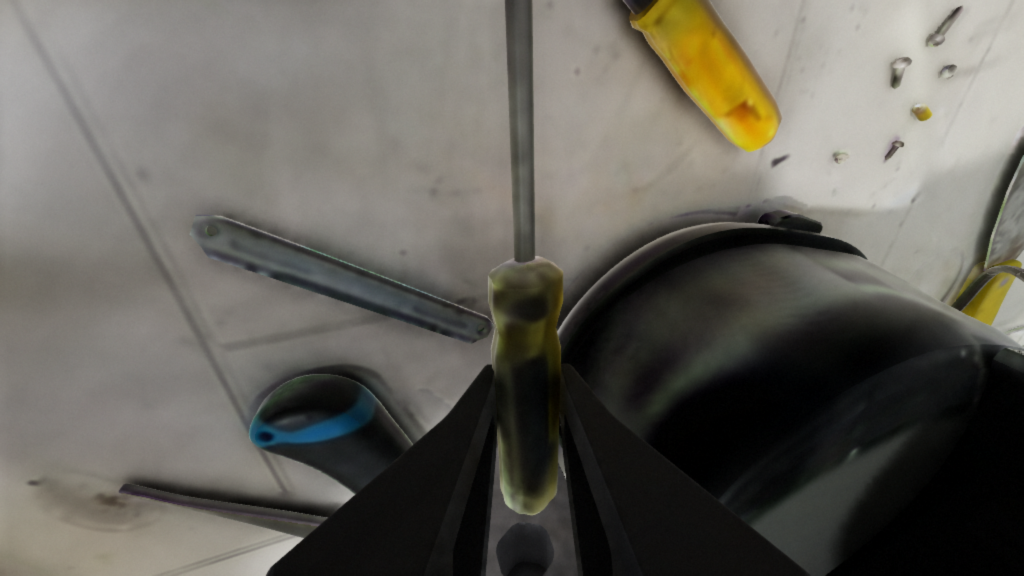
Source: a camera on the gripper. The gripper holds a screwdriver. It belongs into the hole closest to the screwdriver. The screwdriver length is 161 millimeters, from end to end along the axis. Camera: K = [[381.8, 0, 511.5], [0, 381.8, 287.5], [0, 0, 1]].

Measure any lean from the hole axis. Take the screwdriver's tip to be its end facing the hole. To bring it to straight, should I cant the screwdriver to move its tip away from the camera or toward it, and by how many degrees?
Tip away from the camera, 4°
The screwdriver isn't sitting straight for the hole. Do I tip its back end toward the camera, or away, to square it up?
Toward
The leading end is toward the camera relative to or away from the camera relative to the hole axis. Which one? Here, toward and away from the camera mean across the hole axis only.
Toward
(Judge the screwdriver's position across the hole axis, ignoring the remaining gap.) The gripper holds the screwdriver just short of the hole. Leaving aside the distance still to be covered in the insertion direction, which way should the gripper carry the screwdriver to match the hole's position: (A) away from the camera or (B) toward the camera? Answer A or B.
A
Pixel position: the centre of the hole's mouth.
(525, 550)
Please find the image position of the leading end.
(528, 498)
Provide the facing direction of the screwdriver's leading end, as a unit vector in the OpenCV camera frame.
[0.04, 0.90, 0.43]
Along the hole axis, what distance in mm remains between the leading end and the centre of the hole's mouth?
38.0 mm
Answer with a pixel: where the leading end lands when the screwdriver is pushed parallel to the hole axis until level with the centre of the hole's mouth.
(530, 555)
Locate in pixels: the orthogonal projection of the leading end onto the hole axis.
(522, 494)
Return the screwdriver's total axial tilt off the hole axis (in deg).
4
